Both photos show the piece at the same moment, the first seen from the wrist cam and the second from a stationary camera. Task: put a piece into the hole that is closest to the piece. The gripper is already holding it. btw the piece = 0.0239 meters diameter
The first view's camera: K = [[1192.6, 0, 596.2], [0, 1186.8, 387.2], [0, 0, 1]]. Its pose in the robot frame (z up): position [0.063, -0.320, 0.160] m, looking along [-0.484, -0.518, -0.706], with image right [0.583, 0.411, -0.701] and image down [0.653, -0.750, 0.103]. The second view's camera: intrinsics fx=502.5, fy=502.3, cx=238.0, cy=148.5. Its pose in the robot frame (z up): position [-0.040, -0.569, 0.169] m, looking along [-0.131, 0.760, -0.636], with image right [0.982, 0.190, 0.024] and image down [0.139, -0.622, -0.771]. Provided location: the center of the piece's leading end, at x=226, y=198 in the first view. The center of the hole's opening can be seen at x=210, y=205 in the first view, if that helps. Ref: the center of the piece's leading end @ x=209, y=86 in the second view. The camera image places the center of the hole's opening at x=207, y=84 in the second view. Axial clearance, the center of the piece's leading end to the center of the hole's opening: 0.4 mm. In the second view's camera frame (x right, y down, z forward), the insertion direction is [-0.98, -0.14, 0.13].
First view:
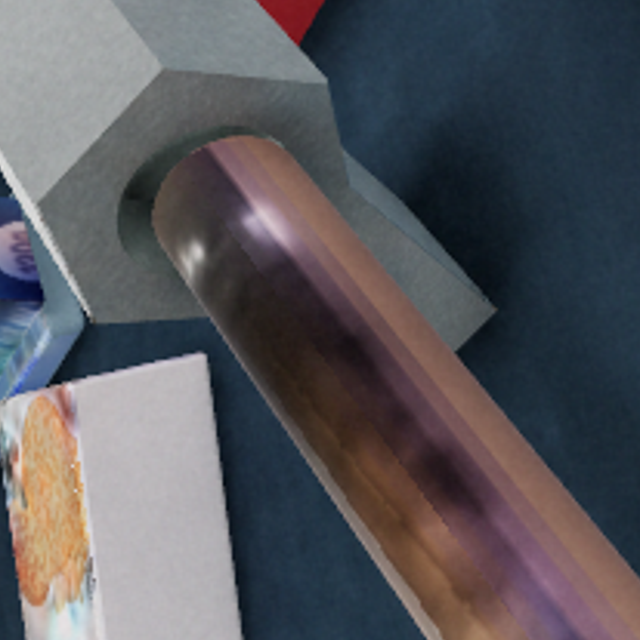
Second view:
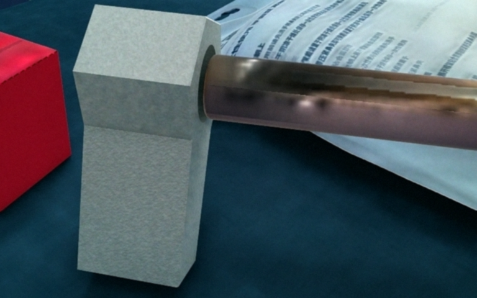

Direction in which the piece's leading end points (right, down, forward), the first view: [-0.58, -0.65, 0.50]
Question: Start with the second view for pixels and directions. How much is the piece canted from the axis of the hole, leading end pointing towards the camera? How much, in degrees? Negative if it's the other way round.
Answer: 0
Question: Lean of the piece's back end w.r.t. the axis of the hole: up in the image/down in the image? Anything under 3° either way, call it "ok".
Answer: ok
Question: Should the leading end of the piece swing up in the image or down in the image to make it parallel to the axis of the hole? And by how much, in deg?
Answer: Up, 1°
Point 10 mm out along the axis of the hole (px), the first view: x=239, y=244
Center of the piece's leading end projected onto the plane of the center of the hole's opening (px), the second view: x=208, y=86
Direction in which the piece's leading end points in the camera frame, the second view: [-0.98, -0.12, 0.13]
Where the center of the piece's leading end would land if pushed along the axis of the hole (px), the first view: x=224, y=196
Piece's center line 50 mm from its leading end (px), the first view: x=386, y=412
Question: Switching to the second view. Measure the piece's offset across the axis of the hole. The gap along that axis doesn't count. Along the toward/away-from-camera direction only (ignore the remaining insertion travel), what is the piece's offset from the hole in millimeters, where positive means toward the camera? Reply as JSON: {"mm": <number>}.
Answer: {"mm": -2.4}
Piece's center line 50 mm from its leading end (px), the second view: x=346, y=101
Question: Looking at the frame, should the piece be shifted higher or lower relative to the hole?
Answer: Higher
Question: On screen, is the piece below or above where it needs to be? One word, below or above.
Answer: below
